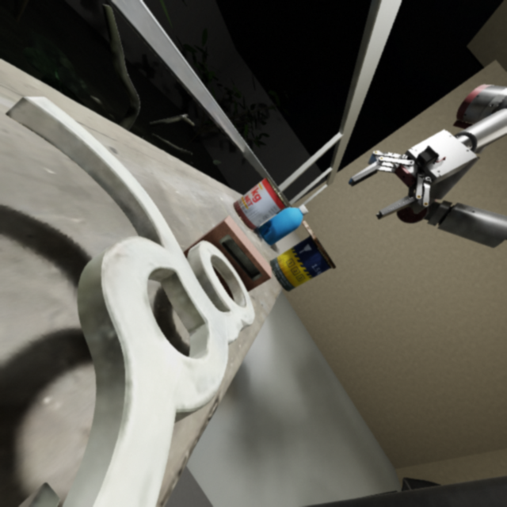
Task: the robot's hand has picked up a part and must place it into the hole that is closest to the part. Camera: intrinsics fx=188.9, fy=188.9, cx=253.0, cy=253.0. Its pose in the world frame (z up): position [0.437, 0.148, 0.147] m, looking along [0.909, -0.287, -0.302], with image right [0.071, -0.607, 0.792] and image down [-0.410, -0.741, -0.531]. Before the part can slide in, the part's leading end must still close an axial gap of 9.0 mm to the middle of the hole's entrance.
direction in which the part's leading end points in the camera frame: [0.11, -0.05, 0.99]

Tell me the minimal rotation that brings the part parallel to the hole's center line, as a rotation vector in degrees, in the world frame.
[0, -11, 18]

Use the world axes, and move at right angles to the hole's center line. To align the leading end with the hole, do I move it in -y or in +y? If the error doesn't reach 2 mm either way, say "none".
+y
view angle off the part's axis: 16 degrees

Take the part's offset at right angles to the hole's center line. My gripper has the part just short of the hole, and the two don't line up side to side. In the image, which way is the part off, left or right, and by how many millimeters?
Left, 5.4 mm

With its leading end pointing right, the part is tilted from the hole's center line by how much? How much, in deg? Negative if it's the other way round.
+9

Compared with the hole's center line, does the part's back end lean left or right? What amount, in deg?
left, 9 degrees
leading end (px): (231, 274)
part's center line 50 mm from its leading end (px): (221, 282)

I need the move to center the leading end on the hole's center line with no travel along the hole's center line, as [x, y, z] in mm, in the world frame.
[0.0, 7.3, 20.0]

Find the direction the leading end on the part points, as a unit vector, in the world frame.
[0.93, -0.31, -0.18]

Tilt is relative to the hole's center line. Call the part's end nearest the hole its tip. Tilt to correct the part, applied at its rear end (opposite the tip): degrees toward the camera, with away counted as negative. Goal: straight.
-20°

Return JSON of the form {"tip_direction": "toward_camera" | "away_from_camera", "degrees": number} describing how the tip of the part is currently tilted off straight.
{"tip_direction": "away_from_camera", "degrees": 20}
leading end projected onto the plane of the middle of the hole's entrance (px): (233, 270)

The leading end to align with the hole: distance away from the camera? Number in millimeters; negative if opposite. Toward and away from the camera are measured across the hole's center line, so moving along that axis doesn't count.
-20.6

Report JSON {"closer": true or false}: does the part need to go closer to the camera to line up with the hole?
{"closer": true}
